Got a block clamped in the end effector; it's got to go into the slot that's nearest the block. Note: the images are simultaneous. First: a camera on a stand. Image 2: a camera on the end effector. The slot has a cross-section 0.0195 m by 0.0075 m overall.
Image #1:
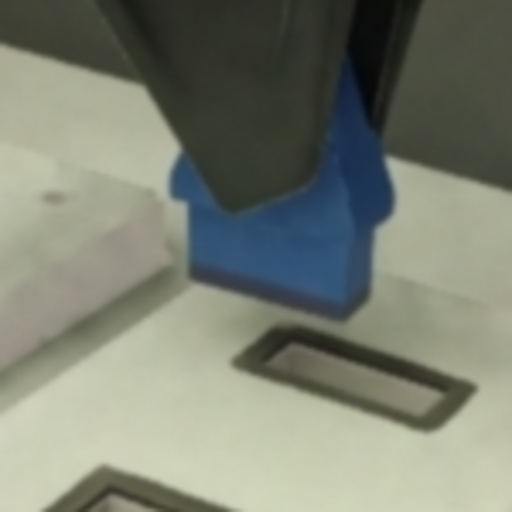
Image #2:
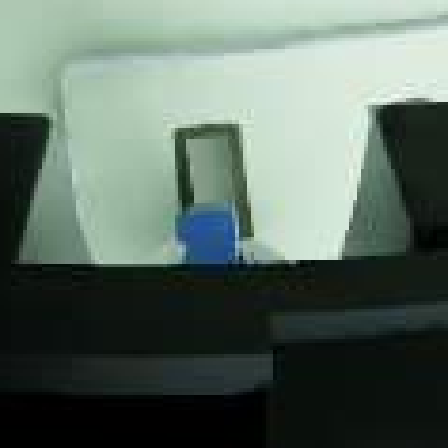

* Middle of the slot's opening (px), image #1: [355, 375]
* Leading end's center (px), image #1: [279, 289]
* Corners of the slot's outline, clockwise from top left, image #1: [257, 361], [293, 334], [452, 388], [421, 417]
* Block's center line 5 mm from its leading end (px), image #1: [280, 246]
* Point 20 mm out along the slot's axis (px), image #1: [371, 198]
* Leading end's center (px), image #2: [213, 252]
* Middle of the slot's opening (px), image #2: [213, 189]
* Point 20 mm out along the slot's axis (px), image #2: [212, 215]
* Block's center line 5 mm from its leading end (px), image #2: [213, 260]
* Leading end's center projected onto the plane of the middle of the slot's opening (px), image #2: [214, 242]
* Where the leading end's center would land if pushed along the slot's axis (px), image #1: [275, 343]
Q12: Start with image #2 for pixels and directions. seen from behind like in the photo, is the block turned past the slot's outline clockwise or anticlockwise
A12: anticlockwise
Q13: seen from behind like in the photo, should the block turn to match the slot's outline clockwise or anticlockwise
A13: clockwise
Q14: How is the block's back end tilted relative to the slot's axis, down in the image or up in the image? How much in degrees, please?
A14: 1° down
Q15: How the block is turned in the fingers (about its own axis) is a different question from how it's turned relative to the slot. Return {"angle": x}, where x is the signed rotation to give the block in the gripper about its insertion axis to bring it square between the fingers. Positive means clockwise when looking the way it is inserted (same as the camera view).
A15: {"angle": 7}
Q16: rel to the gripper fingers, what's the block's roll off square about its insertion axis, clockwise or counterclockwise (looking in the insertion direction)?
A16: counterclockwise
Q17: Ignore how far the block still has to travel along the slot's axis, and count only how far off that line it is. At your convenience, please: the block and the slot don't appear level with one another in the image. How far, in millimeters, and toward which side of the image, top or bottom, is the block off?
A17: Toward the bottom, 10.3 mm
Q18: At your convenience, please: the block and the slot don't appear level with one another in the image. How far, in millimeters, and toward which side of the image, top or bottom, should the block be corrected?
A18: Toward the top, 10.3 mm
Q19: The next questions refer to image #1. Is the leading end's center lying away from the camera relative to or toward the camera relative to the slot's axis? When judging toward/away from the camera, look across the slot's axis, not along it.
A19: Away
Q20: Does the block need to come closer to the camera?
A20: Yes.
